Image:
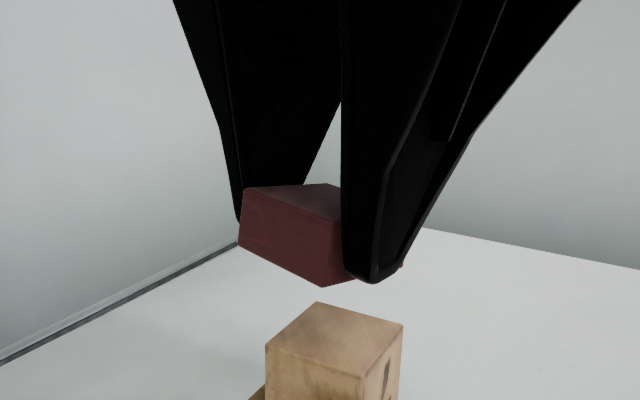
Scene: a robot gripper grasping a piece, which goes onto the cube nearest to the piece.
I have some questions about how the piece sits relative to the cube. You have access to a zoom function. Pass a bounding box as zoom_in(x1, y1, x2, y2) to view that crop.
zoom_in(110, 80, 430, 400)
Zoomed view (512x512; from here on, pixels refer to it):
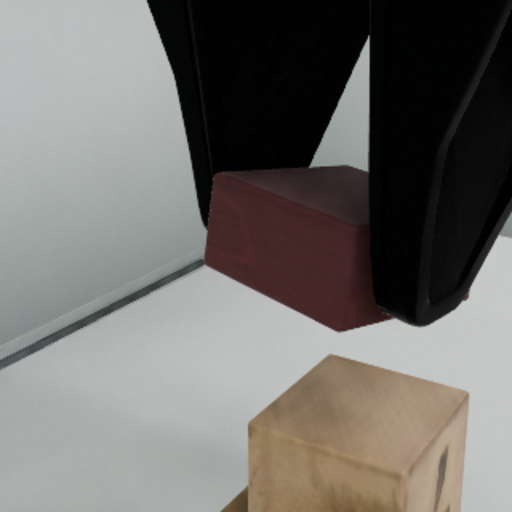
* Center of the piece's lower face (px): (336, 283)
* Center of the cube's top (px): (362, 404)
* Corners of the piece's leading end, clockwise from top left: (200, 265), (334, 245), (470, 302), (338, 335)
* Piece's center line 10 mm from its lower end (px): (346, 220)
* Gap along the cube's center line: 28 mm
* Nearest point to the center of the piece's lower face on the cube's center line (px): (366, 255)
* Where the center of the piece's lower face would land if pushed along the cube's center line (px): (333, 443)
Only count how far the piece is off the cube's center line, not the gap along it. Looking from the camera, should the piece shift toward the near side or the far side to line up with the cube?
Far side
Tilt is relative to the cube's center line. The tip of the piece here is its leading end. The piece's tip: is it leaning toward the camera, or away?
toward
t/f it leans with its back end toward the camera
false
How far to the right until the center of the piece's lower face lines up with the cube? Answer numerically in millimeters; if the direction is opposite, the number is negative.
5
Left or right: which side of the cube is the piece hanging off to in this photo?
left
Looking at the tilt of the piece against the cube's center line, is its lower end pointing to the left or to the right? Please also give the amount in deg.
Left, 7°
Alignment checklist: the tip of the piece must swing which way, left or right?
right
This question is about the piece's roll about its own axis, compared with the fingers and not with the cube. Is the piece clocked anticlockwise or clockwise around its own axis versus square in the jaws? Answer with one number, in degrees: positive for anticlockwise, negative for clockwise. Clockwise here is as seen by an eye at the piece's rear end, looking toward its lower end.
-2
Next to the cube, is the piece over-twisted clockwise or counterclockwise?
clockwise
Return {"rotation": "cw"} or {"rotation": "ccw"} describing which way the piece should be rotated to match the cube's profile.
{"rotation": "ccw"}
